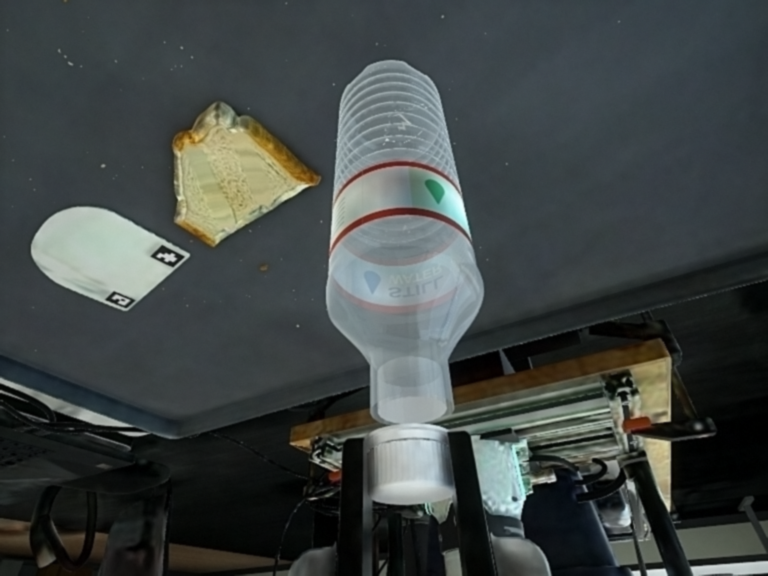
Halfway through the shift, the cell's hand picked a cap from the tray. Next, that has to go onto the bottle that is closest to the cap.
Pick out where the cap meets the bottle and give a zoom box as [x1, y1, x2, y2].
[300, 350, 470, 520]
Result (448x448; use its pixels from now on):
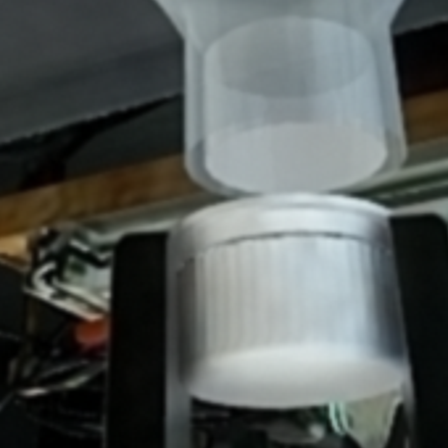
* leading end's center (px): (285, 231)
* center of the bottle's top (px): (295, 161)
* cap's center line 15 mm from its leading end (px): (294, 370)
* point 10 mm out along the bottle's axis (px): (301, 244)
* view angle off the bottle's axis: 67.5 degrees
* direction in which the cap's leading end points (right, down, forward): [-0.03, -0.79, 0.61]
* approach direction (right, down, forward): [-0.03, -0.78, 0.63]
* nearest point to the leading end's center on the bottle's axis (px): (300, 230)
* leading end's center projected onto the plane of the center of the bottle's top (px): (280, 162)

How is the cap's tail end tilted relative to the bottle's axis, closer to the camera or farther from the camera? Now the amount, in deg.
farther, 1.0 degrees

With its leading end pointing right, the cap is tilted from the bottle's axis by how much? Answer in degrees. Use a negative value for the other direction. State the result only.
-0.1
